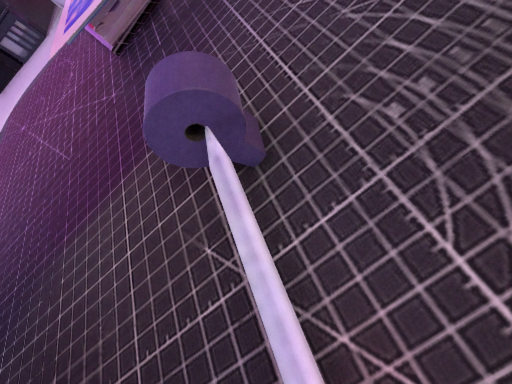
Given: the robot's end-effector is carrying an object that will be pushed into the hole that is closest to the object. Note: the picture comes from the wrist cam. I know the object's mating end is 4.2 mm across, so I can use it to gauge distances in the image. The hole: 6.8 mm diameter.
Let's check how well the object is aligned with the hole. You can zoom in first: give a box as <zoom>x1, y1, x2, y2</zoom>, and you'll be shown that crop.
<zoom>160, 90, 270, 200</zoom>
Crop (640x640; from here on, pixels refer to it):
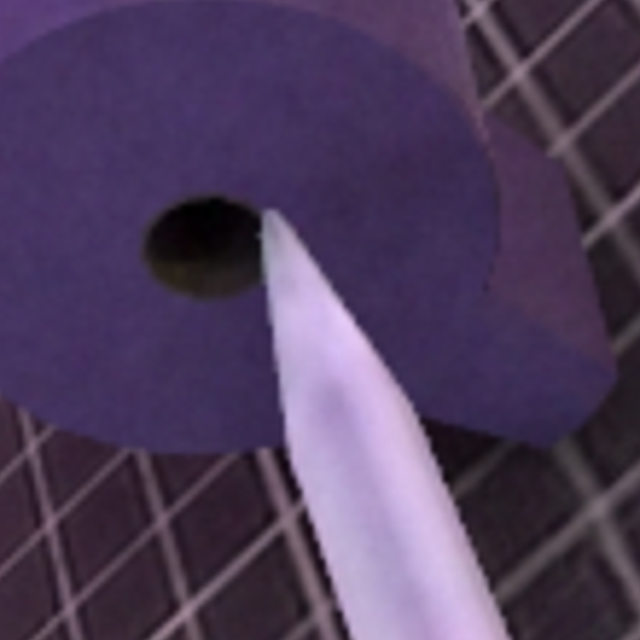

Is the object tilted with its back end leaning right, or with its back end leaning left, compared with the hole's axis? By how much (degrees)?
8° right

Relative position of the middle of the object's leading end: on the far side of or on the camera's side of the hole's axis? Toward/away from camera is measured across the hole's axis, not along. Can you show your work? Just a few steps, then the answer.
Leading end at (269, 216), hole at (210, 248)
Gap along the axis ≈ 0.8 mm
Pushed straight in, it lands at (268, 206)
Its miss has a component of 37.1 px towards the camera
Scale that way ≈ 14.78 px/mm
Offset = 37.1 / 14.78 = 2.5 mm
So: Camera's side

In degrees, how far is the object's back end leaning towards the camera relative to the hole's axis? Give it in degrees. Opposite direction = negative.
+4

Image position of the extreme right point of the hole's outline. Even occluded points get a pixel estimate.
(274, 243)

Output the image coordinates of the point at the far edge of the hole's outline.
(216, 296)

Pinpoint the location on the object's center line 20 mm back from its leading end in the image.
(362, 456)

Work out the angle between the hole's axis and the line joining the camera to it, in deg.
40
